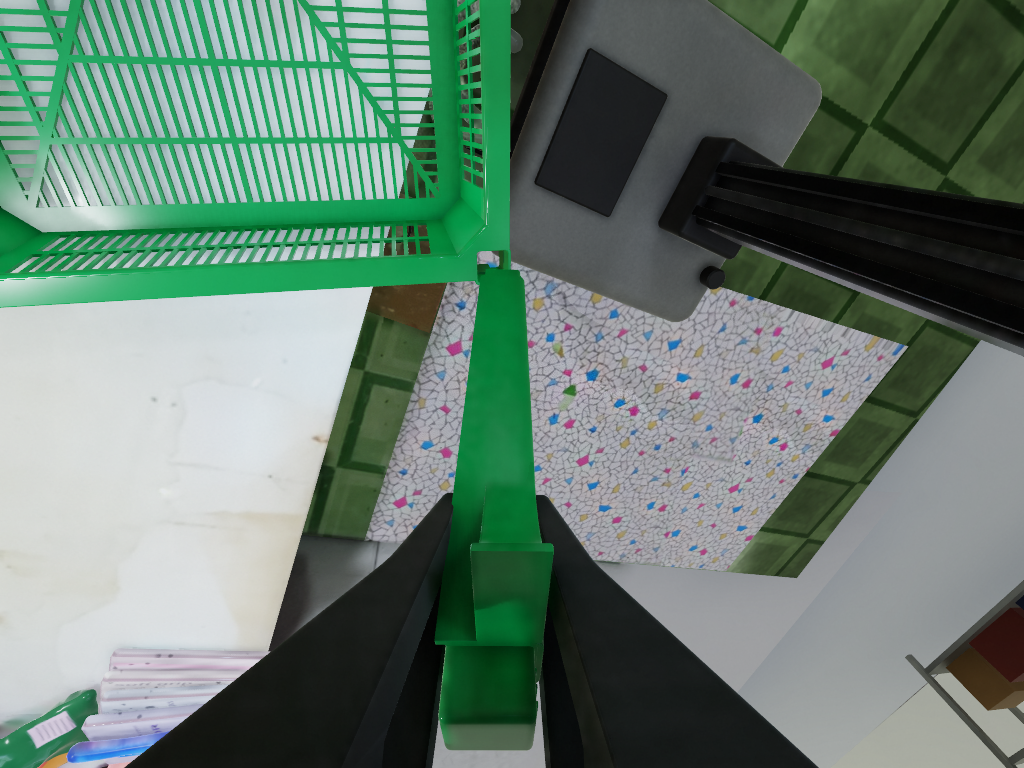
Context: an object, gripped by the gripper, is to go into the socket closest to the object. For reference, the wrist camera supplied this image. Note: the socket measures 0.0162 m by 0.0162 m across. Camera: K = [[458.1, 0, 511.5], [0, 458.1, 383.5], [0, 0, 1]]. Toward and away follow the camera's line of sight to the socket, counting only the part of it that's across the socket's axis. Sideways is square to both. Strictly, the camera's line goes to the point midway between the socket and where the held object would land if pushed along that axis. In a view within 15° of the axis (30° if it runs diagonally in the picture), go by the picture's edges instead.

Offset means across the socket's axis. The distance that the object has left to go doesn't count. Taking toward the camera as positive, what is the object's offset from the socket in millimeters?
-0.8 mm
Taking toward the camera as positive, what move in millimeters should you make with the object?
0.8 mm
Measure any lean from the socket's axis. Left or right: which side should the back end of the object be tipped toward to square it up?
Right
